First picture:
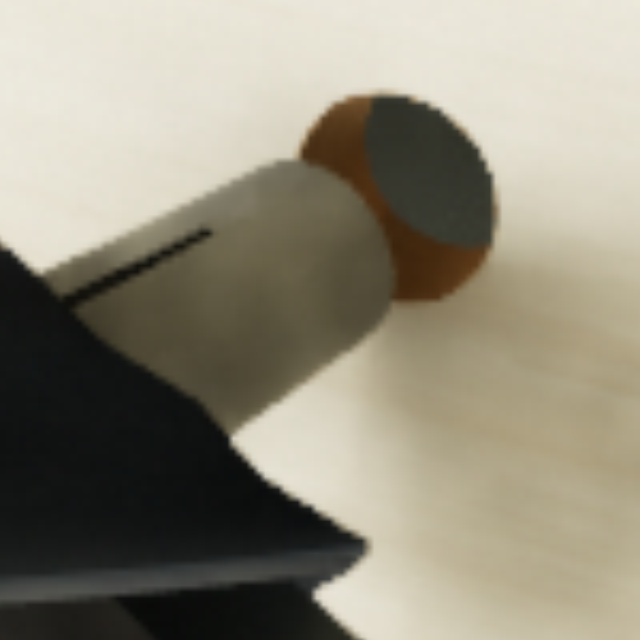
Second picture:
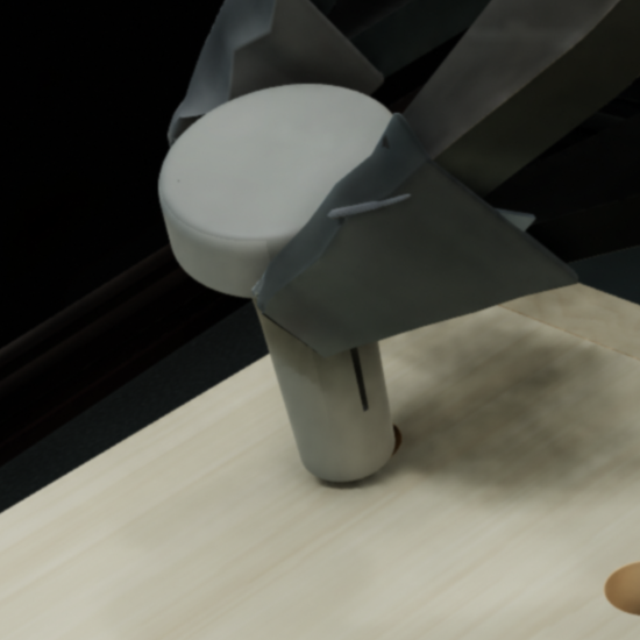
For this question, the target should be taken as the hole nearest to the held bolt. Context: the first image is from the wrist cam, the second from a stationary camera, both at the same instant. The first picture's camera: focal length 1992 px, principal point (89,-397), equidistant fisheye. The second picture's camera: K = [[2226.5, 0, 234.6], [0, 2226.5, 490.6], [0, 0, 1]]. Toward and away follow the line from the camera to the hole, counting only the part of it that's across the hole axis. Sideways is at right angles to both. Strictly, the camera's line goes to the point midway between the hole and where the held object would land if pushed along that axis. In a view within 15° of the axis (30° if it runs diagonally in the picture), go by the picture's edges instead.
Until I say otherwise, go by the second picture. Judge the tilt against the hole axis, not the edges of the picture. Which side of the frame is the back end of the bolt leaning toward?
Left
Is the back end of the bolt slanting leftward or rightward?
It slants leftward.
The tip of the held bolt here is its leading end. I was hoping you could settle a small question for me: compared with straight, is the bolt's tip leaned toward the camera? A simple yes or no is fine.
No
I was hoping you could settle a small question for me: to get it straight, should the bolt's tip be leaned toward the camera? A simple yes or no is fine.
Yes
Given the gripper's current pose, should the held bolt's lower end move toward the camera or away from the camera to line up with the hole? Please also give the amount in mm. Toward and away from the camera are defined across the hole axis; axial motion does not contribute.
away, 6.0 mm
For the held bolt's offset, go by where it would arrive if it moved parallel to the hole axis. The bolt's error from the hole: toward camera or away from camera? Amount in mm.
Toward camera, 6.0 mm.
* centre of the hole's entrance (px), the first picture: (393,199)
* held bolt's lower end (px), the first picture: (312,253)
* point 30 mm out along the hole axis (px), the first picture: (175,355)
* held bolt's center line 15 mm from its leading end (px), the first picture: (172,336)
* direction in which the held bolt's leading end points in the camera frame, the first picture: [0.68, -0.13, 0.72]
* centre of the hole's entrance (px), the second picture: (350,443)
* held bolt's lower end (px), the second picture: (347,448)
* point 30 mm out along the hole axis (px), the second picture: (325,271)
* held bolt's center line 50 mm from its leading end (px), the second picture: (286,186)
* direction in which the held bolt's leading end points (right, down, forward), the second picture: [0.20, 0.69, 0.70]
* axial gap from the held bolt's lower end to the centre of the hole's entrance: 3.1 mm
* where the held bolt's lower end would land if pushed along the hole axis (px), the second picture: (350,465)
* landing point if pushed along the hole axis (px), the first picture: (331,239)
